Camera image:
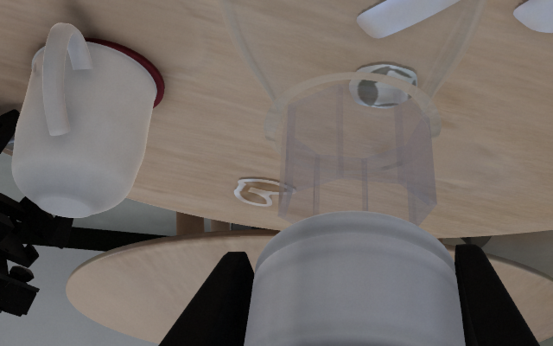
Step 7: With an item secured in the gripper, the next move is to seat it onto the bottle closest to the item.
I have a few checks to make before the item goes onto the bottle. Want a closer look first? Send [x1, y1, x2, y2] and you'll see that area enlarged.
[190, 86, 450, 346]
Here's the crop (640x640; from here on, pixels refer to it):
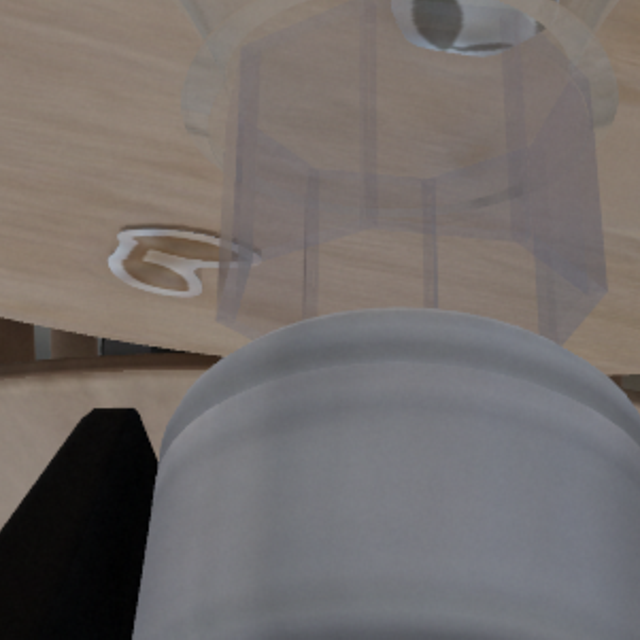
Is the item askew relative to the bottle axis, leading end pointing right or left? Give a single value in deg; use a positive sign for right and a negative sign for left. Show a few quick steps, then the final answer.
Leading end at (403, 442)
10 mm back along its center line: (403, 575)
If it were straight, that would be at (405, 591)
The difference has a component of 2.0 px left
At about 15.88 px/mm, that's 2.0 / 15.88 = 0.1 mm
Its rear end leans asin(0.1 / 10) = 1° that way, so its leading end points right
Answer: 1
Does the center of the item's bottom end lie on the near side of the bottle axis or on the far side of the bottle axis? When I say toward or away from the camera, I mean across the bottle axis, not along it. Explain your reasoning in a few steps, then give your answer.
Leading end at (403, 442), bottle at (403, 307)
Gap along the axis ≈ 9.1 mm
Pushed straight on, it lands at (402, 317)
Its miss has a component of 10.5 px to the far side
Scale that way ≈ 5.74 px/mm
Offset = 10.5 / 5.74 = 1.8 mm
Answer: Far side
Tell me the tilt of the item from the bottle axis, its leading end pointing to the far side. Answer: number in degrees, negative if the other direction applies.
16
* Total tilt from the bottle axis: 16 degrees
